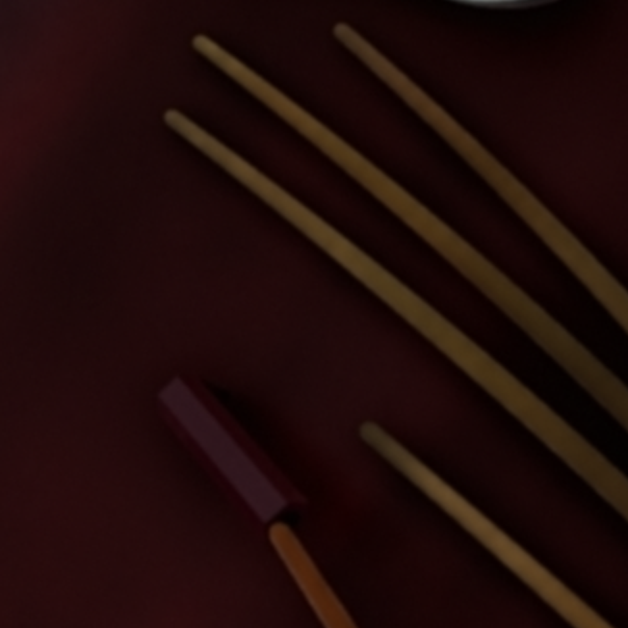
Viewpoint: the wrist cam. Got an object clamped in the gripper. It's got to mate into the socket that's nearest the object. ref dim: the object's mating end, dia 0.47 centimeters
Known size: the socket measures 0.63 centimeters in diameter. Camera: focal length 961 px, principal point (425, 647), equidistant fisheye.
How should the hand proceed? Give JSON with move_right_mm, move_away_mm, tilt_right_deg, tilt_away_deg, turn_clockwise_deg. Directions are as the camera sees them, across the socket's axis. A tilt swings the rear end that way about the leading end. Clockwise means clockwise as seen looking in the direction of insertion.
{"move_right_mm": 2.4, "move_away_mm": 4.4, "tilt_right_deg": 6, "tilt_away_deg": 6, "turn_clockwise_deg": 0}

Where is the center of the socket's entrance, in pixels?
(287, 522)

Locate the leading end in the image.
(276, 528)

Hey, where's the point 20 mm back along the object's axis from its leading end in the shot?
(320, 595)

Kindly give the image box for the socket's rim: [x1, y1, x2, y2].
[274, 511, 299, 534]

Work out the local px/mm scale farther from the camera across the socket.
2.5

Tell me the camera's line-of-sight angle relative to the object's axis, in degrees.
52°

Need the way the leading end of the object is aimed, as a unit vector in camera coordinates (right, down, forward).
[-0.51, -0.73, 0.46]

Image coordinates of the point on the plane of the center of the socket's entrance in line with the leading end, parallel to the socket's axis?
(271, 521)

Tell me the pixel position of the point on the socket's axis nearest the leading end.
(292, 529)

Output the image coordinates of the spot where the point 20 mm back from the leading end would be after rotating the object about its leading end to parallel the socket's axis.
(331, 593)
